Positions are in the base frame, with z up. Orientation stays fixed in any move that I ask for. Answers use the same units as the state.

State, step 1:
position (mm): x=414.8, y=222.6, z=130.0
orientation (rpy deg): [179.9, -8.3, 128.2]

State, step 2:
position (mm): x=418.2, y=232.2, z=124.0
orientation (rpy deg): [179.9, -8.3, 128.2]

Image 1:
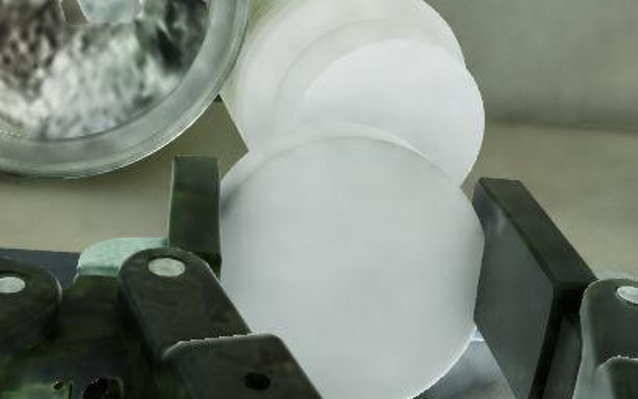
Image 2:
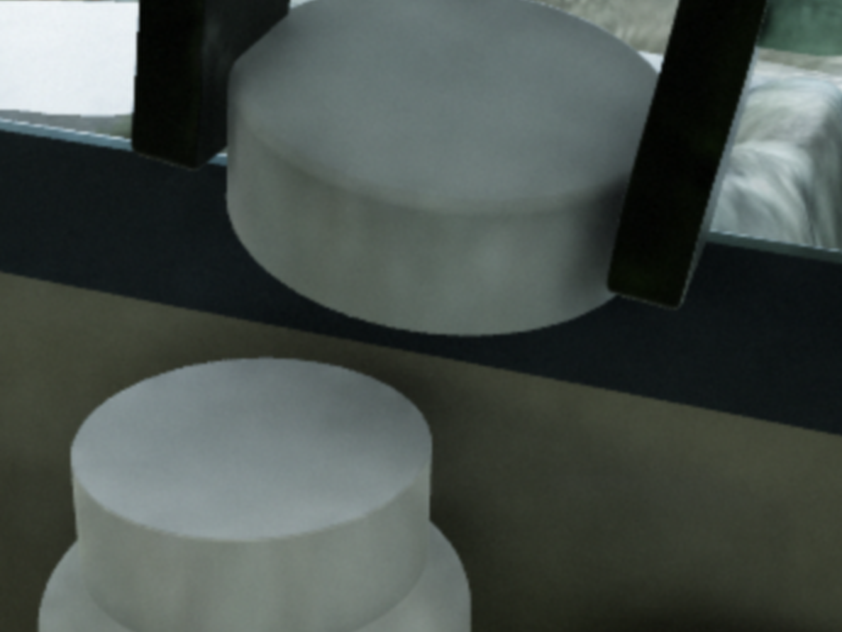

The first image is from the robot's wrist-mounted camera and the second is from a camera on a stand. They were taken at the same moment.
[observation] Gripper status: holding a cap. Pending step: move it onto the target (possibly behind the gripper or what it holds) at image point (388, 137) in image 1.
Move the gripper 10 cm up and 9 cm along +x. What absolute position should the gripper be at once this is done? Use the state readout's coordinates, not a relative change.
x=508.2, y=232.2, z=224.0
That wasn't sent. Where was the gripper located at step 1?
x=414.8, y=222.6, z=130.0
